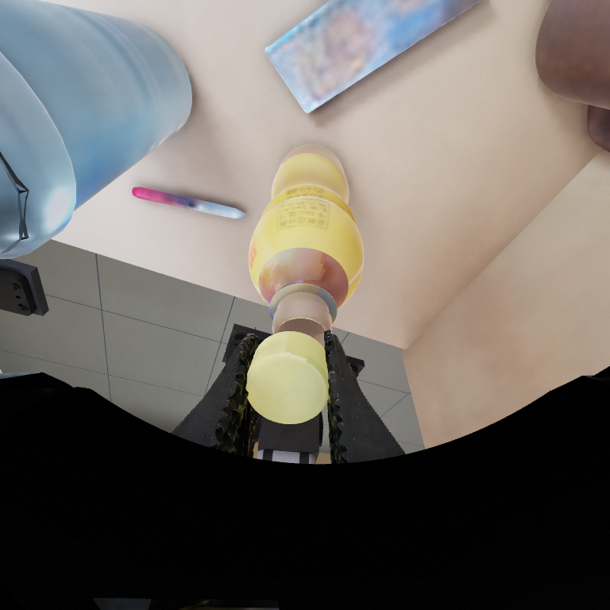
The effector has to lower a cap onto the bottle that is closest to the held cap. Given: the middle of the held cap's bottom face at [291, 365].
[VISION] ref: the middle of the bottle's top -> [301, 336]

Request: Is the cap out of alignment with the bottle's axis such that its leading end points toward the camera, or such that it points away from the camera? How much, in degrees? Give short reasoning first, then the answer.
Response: If it were straight, the cap would be seen about 53° from end-on
It's seen about 33° from end-on
Its tail end leans 53 - 33 = 20° toward the camera, so its leading end points away from the camera
Answer: 20° away

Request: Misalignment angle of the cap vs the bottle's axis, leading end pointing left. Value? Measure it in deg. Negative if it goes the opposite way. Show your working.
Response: Leading end at [291, 365]
10 mm back along its center line: [288, 380]
If it were straight, that would be at [289, 387]
The difference has a component of 1.4 px left
At about 2.71 px/mm, that's 1.4 / 2.71 = 0.5 mm
Its tail end leans asin(0.5 / 10) = 3° that way, so its leading end points right
Answer: -3

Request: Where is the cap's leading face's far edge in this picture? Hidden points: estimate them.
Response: [288, 396]

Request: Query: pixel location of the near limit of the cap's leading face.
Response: [294, 330]

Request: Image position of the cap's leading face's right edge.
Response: [329, 369]

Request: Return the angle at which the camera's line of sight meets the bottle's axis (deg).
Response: 47

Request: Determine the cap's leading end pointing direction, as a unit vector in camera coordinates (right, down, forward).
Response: [0.06, -0.35, 0.93]

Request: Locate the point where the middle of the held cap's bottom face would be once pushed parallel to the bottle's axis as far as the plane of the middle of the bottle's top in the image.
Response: [294, 334]

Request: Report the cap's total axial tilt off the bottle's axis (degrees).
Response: 21
